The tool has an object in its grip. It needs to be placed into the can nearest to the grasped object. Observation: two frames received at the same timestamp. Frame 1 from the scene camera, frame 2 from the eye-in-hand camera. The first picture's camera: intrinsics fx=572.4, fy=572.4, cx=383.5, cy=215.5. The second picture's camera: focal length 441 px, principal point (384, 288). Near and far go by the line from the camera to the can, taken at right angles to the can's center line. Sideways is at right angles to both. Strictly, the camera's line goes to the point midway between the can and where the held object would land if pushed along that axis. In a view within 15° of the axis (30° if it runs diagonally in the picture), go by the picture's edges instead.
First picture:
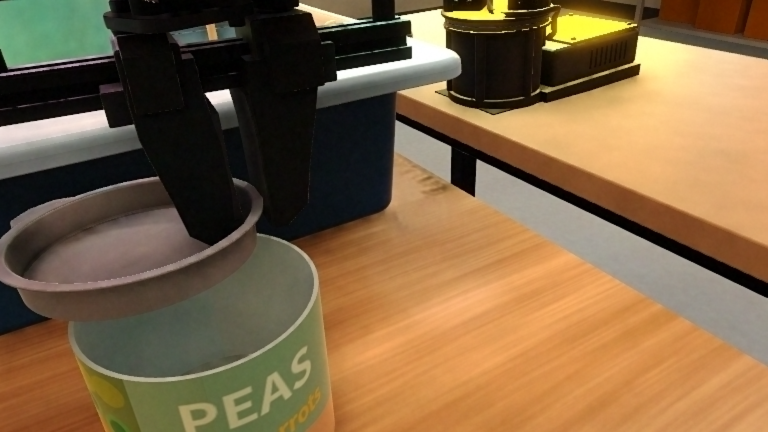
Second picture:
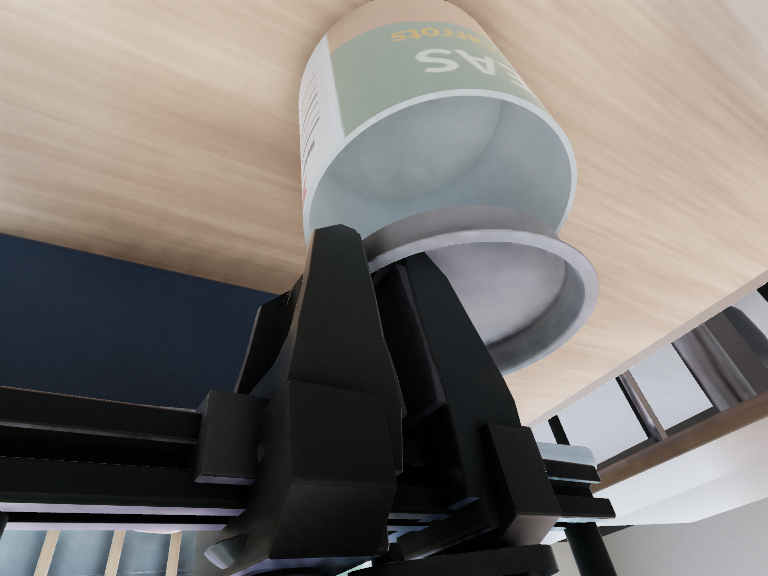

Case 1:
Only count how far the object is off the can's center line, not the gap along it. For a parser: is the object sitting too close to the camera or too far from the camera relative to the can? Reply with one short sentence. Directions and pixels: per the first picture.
It is too far from the camera.
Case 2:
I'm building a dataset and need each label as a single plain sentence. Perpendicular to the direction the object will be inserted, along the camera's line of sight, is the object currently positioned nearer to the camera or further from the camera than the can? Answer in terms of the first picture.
It is positioned further from the camera.
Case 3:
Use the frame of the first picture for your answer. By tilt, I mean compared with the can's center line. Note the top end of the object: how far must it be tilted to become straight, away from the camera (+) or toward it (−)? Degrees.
-5°
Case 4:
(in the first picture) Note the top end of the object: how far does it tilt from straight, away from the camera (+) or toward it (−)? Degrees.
5°
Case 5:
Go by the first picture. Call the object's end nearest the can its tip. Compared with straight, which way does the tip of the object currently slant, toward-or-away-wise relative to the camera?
Toward the camera
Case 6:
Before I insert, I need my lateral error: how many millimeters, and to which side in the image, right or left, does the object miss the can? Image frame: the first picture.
10.4 mm, left
